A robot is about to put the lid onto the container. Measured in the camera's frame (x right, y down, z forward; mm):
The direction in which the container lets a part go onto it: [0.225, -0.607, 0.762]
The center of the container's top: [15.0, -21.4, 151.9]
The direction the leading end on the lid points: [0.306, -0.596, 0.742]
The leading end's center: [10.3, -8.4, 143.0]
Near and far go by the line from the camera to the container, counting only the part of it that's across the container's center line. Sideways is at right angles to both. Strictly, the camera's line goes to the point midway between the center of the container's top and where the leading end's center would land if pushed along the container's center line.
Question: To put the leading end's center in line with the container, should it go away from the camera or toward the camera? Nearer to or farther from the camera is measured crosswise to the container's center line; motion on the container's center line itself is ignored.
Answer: Toward
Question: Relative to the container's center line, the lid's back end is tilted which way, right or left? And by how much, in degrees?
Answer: Left, 5 deg
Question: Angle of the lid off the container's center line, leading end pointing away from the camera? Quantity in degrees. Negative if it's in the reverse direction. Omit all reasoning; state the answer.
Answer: -1
